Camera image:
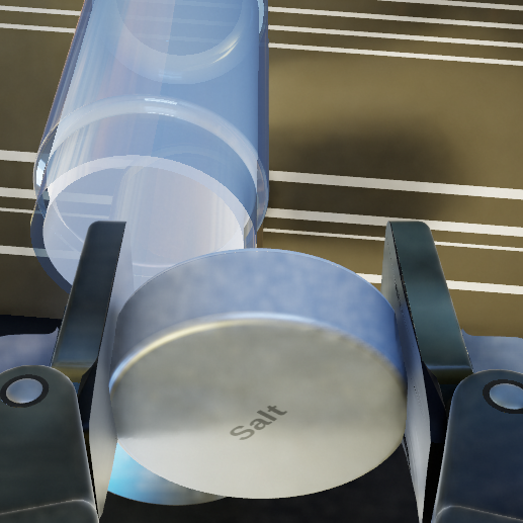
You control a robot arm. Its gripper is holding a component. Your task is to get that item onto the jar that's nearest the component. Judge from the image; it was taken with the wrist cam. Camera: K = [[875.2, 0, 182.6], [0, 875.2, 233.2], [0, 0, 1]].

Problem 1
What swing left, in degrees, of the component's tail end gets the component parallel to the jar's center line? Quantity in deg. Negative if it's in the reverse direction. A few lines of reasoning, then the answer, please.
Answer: Leading end at (255, 349)
10 mm back along its center line: (256, 403)
If it were straight, that would be at (255, 403)
The difference has a component of 1.2 px right
At about 6.88 px/mm, that's 1.2 / 6.88 = 0.2 mm
Its tail end leans asin(0.2 / 10) = 1° that way, so its leading end points left
Final answer: 1

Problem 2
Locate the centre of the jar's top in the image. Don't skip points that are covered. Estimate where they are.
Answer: (149, 201)

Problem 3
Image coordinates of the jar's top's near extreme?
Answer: (151, 105)

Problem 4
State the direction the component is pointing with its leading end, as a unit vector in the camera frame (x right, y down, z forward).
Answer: [0.05, -0.68, 0.73]

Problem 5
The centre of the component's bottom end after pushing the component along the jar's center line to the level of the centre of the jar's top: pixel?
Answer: (257, 209)
